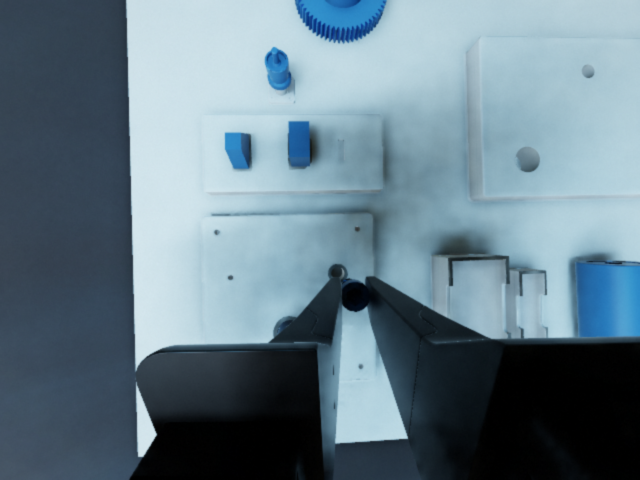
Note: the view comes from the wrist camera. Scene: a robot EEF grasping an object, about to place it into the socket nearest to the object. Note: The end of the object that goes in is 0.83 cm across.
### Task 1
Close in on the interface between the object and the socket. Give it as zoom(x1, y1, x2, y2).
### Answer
zoom(290, 230, 390, 330)
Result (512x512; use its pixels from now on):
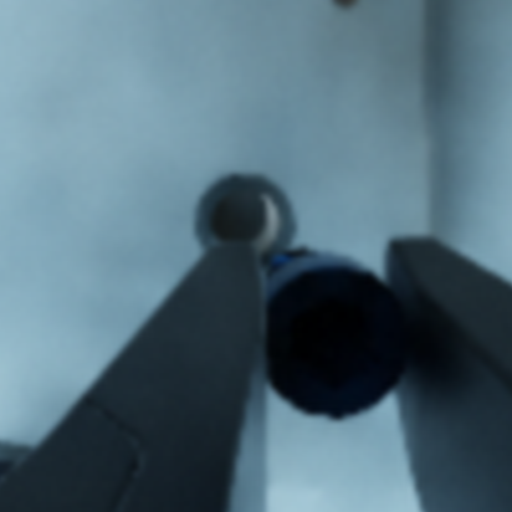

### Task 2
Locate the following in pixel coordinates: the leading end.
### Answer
[302, 285]

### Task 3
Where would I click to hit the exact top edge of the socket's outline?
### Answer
[244, 189]

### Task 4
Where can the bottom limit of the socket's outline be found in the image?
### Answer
[244, 258]

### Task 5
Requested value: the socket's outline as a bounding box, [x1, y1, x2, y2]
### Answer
[210, 189, 278, 258]

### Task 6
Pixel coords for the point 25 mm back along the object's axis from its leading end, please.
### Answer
[329, 334]

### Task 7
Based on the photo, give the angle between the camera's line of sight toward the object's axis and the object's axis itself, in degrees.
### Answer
11°

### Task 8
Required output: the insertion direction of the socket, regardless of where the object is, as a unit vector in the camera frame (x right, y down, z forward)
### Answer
[-0.05, 0.00, 1.00]

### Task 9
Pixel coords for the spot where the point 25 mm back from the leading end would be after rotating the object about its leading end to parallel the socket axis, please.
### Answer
[352, 342]

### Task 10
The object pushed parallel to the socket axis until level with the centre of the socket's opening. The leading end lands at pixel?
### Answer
[271, 250]

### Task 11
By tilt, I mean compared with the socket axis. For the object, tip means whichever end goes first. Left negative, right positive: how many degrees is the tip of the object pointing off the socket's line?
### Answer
5°

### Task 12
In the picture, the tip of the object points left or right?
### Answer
right

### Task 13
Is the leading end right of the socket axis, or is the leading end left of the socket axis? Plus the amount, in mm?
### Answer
Right, 3.4 mm

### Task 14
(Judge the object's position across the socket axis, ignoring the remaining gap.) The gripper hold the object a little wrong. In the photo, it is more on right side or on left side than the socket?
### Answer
Right side

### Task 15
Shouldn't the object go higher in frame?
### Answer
Yes

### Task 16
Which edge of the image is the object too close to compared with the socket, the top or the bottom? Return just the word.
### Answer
bottom

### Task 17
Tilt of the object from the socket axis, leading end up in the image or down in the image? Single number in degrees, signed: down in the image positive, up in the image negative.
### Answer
2

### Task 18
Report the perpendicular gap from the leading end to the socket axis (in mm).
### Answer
4.8 mm
